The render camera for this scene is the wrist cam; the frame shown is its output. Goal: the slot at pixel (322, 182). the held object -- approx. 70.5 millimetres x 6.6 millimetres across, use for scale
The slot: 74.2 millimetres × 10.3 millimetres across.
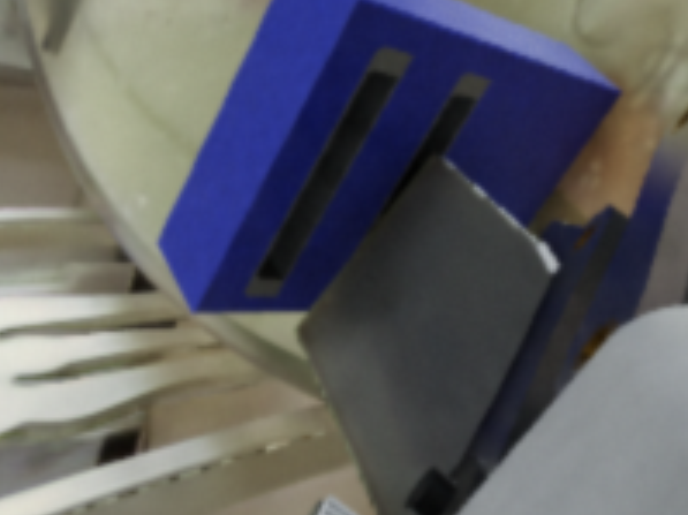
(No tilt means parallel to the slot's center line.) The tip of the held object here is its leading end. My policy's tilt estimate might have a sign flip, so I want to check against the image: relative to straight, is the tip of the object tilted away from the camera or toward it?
The tip is tilted away from the camera.
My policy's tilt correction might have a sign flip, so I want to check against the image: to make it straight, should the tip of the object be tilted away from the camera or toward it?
The tip should be tilted toward the camera.
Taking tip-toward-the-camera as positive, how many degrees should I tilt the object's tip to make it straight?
21 degrees
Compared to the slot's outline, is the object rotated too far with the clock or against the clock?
with
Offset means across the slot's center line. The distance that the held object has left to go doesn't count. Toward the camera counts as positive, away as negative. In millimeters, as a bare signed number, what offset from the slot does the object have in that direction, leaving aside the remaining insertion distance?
-26.4
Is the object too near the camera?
No
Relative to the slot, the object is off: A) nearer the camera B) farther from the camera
B
